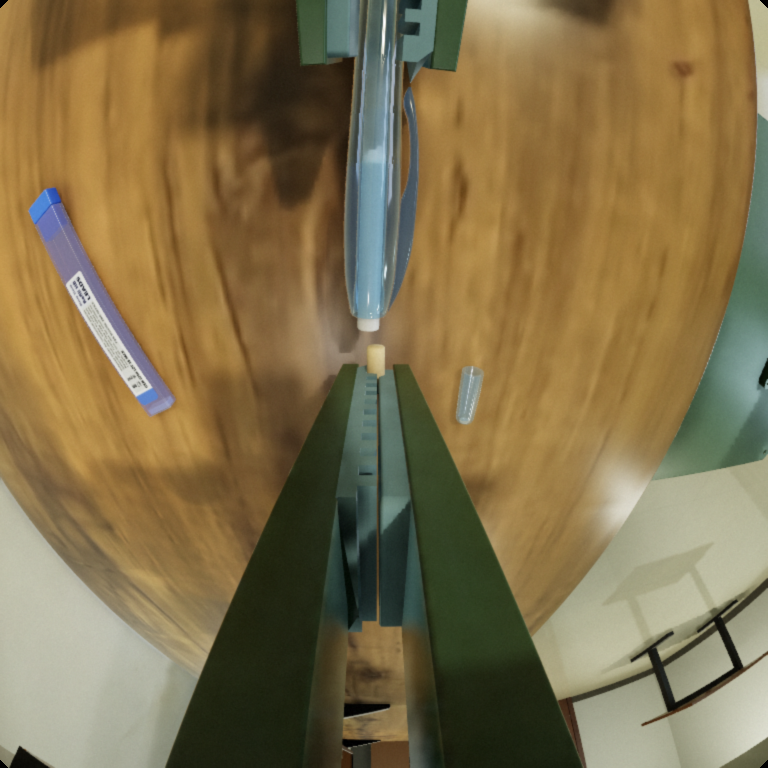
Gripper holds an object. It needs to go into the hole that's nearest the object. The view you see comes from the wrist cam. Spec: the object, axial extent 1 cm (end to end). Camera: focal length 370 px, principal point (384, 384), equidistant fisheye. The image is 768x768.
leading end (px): (375, 346)
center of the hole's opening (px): (368, 328)
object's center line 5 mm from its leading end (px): (375, 370)
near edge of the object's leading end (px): (375, 348)
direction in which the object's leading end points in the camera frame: [0.01, -0.94, -0.34]
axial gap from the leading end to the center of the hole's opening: 2.9 mm
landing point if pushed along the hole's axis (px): (376, 331)
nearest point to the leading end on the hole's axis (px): (367, 342)
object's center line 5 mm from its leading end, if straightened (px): (375, 369)
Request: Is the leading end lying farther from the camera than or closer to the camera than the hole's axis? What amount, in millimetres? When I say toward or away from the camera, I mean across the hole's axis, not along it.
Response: closer, 2.2 mm
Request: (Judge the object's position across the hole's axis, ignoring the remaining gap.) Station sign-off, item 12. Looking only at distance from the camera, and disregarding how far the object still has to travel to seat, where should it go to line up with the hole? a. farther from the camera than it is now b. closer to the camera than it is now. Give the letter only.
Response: a
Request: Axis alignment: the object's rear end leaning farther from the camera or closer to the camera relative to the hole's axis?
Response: closer
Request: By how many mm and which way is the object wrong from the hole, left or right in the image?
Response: 1.6 mm right
